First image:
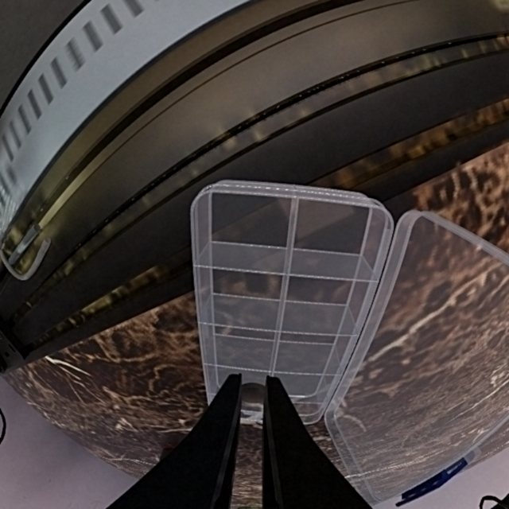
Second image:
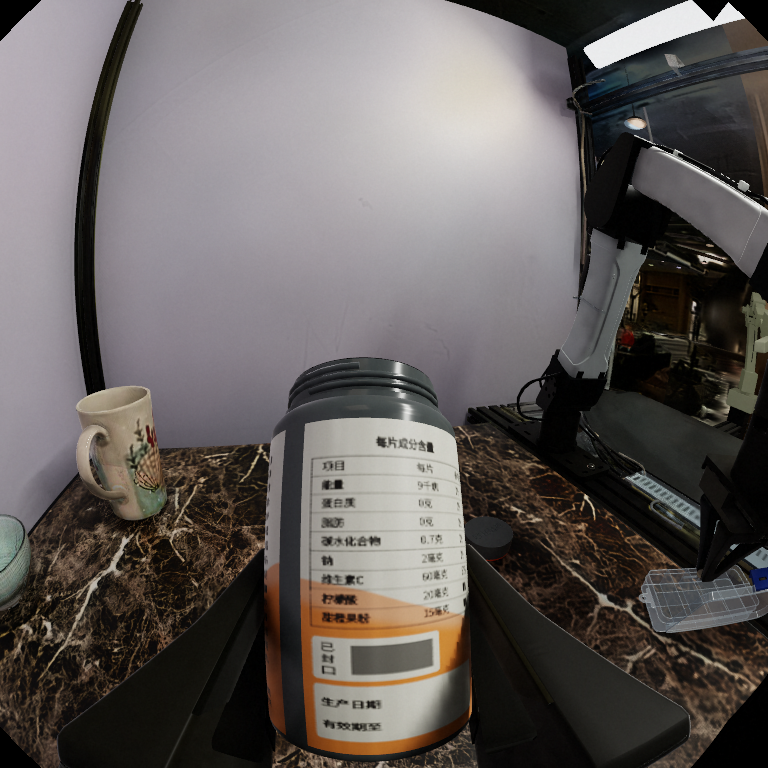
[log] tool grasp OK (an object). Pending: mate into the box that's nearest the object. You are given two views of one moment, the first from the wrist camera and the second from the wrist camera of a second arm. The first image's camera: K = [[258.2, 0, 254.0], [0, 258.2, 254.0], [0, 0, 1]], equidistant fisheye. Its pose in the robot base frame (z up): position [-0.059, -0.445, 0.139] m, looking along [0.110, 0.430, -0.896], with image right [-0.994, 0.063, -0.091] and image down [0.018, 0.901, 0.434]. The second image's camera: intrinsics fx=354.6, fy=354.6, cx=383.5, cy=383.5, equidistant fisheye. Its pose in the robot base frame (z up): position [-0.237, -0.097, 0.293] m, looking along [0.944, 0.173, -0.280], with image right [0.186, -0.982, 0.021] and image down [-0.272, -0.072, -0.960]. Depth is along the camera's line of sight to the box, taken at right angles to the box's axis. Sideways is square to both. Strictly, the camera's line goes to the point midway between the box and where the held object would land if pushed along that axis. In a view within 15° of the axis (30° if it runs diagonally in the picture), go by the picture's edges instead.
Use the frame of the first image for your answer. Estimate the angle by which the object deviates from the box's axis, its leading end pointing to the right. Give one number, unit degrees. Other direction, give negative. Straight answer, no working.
-2
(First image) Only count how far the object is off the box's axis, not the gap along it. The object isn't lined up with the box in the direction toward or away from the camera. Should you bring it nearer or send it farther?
Nearer
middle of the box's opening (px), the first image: (238, 349)
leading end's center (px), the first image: (253, 388)
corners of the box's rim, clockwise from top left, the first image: (199, 323), (278, 332), (272, 371), (204, 363)
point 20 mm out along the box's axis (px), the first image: (230, 389)
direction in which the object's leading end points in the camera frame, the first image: [0.07, -0.44, 0.89]
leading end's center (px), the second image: (701, 575)
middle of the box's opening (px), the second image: (701, 578)
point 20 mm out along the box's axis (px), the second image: (710, 562)
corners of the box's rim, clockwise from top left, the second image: (687, 568), (705, 567), (715, 587), (697, 589)
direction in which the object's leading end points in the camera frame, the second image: [-0.01, 0.95, 0.30]
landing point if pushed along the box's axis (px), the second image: (696, 584)
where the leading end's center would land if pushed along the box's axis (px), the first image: (255, 368)
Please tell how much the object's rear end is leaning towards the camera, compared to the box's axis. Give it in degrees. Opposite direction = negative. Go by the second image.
1
